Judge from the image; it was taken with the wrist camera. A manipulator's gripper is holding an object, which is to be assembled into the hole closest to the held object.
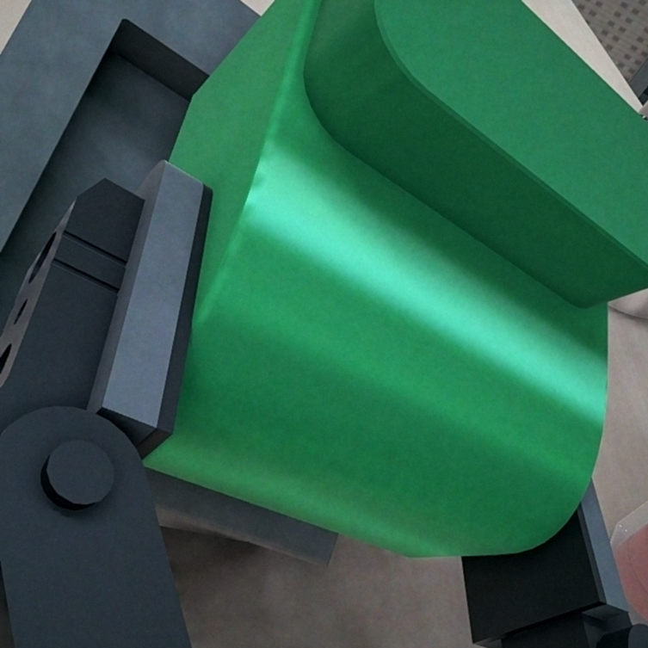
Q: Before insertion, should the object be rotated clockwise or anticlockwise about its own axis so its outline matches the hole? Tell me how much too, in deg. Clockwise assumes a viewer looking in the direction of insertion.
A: clockwise, 1°
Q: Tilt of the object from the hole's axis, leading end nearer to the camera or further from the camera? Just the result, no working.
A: nearer
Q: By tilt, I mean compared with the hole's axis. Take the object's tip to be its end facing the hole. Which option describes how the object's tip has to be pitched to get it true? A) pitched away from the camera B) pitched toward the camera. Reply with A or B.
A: A
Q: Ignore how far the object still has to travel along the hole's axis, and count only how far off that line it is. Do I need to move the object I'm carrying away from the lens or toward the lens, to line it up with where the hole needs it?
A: I need to move it toward the lens.
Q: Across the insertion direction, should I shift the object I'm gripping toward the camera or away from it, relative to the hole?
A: I should shift it toward the camera.
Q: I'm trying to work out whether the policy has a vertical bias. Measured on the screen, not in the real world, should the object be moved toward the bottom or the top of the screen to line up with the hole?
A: Top
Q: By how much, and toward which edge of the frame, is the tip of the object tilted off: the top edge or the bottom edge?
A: 10° toward the bottom edge
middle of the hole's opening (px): (212, 263)
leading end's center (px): (302, 327)
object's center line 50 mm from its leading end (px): (544, 210)
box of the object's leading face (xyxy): [64, 94, 448, 559]
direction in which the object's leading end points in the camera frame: [-0.60, 0.27, 0.75]
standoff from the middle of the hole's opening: 14.4 mm
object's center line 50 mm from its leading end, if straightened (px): (527, 298)
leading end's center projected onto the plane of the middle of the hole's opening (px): (264, 332)
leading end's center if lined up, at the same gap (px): (246, 251)
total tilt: 14°
